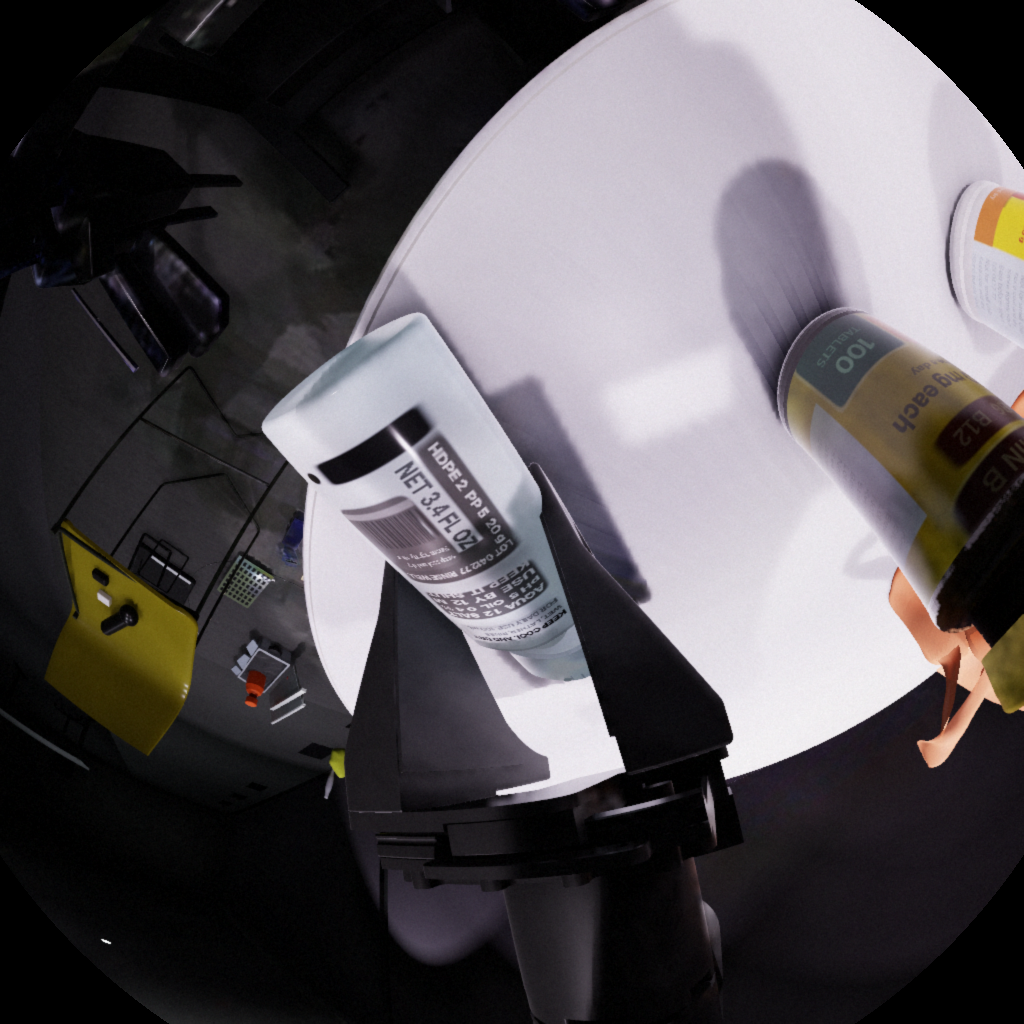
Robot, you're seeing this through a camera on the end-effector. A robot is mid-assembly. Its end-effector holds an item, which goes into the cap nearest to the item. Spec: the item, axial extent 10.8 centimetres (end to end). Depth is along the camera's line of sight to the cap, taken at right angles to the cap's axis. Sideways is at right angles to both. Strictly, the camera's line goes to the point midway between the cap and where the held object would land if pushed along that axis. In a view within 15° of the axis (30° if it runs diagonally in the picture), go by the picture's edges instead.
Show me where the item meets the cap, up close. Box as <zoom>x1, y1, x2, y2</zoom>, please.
<zoom>420, 480, 680, 740</zoom>
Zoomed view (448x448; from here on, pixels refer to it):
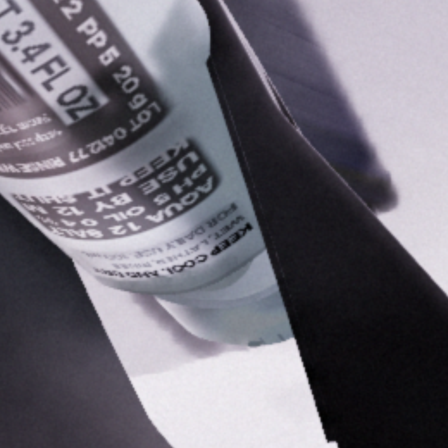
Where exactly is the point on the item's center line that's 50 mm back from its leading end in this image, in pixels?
[91, 105]
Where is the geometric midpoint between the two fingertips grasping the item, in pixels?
[88, 42]
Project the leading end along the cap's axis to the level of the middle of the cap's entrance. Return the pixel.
[225, 262]
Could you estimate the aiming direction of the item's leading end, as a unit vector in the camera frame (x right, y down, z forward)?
[0.45, 0.64, 0.62]
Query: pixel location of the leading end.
[216, 251]
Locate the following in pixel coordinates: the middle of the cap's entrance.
[238, 242]
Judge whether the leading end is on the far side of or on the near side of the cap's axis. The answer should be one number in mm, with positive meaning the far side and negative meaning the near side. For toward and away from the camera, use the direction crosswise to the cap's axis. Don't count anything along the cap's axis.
-2.0
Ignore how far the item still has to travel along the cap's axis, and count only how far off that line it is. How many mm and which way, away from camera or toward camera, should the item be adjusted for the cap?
2.0 mm away from the camera.
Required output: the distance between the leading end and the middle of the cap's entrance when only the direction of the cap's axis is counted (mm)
4.9 mm
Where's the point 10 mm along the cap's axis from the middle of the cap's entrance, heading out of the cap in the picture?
[221, 219]
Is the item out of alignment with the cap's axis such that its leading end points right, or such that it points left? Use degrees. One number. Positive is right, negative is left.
2
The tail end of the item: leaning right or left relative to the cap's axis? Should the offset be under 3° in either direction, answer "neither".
neither
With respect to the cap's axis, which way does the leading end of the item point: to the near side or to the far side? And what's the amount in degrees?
far side, 1°
